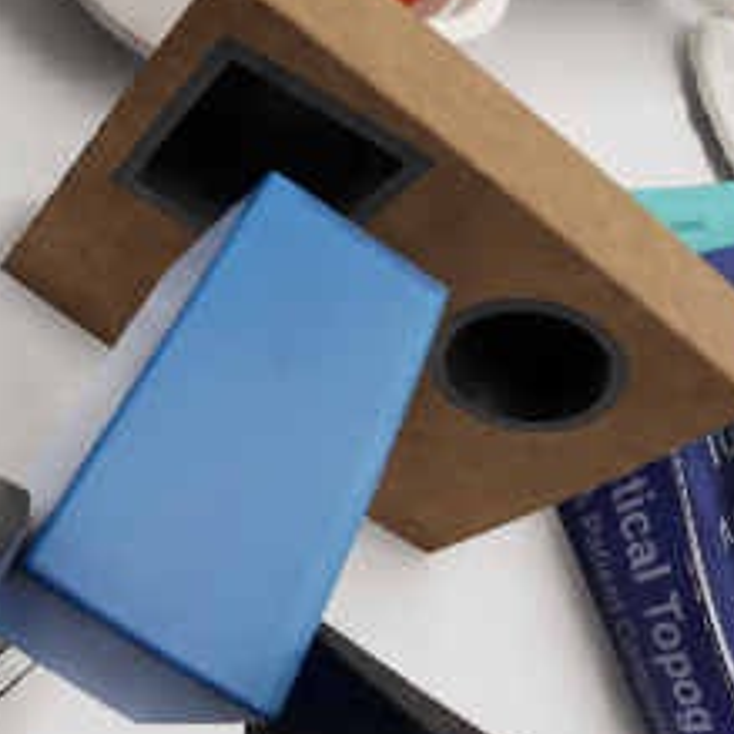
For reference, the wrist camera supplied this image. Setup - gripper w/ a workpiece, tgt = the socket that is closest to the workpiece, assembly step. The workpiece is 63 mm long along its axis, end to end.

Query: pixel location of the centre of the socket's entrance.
(260, 171)
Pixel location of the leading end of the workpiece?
(298, 278)
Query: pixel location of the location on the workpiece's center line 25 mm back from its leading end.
(227, 407)
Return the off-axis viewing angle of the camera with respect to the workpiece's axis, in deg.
49
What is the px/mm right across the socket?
6.2
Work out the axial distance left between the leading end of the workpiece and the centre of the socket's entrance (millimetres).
20.1
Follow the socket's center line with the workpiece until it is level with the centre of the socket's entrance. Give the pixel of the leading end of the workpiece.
(335, 191)
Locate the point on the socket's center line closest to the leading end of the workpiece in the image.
(216, 255)
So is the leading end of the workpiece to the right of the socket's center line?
yes
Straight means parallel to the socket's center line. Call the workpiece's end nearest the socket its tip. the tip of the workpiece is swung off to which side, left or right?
right
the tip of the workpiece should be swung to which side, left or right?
left
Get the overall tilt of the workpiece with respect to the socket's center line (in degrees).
4
